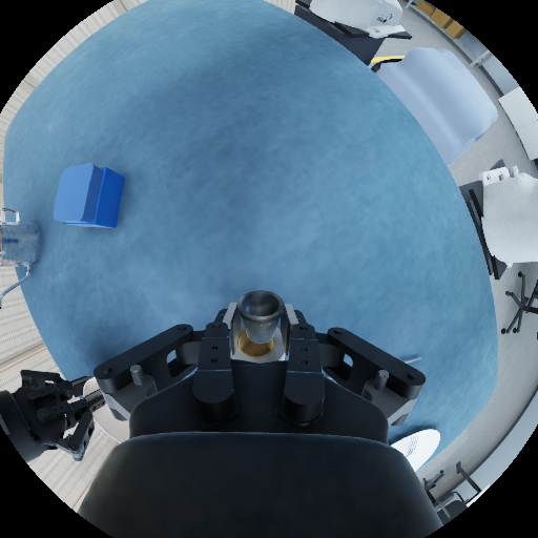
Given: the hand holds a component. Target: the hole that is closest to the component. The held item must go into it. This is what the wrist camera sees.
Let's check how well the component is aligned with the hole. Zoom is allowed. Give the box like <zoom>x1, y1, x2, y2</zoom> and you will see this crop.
<zoom>200, 290, 310, 400</zoom>
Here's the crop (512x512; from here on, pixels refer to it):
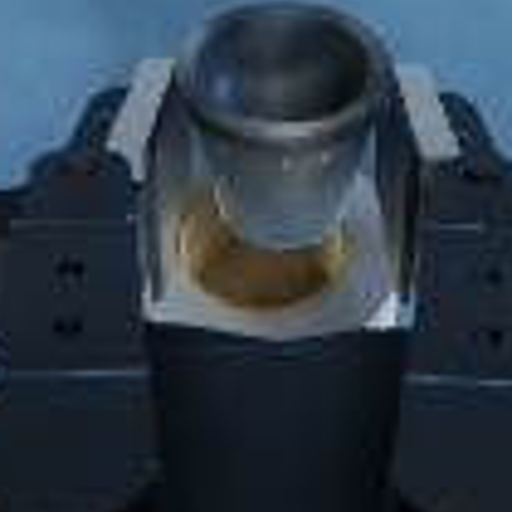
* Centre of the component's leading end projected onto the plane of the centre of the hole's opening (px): [281, 243]
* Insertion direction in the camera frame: [-0.04, 0.83, 0.55]
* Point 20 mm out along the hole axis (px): [260, 169]
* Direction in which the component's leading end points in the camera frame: [-0.03, 0.87, 0.50]
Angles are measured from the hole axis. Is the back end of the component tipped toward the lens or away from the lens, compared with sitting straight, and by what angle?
Away from the lens, 4°
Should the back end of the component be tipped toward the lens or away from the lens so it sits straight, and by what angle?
Toward the lens, 4°
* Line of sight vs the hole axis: 37°
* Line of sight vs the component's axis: 43°
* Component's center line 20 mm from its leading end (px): [283, 118]
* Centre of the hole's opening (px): [261, 243]
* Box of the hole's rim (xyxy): [180, 183, 341, 309]
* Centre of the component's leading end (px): [282, 206]
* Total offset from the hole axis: 0.36 cm
